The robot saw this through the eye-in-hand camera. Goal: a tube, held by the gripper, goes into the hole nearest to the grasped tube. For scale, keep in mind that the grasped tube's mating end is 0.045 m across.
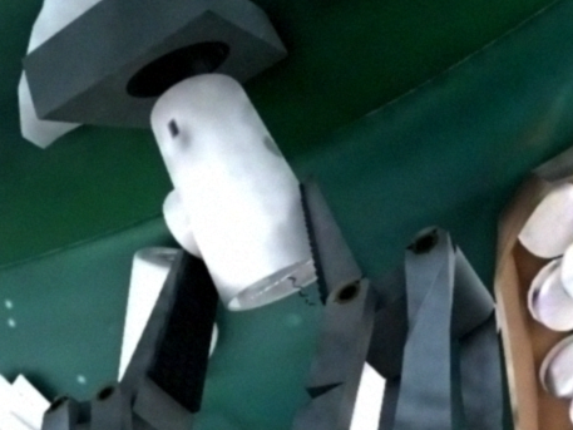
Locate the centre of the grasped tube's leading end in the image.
(196, 105)

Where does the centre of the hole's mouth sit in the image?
(178, 71)

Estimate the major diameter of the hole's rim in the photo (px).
96 px

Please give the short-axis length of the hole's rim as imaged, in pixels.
33 px

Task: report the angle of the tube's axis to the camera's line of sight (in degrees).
52°

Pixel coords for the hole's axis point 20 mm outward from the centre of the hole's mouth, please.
(195, 108)

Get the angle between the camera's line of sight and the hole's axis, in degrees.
70°

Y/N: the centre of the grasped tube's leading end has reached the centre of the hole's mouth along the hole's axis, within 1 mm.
no

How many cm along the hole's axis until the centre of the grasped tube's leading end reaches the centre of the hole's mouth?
1.9 cm

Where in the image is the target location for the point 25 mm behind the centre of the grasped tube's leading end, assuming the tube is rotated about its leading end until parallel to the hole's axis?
(218, 154)

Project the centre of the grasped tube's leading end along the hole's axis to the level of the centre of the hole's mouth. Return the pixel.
(180, 71)

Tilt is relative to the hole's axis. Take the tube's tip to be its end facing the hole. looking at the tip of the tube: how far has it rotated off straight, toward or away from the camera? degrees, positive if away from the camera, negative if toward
+23°

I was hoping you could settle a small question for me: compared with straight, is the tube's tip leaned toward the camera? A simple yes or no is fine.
No
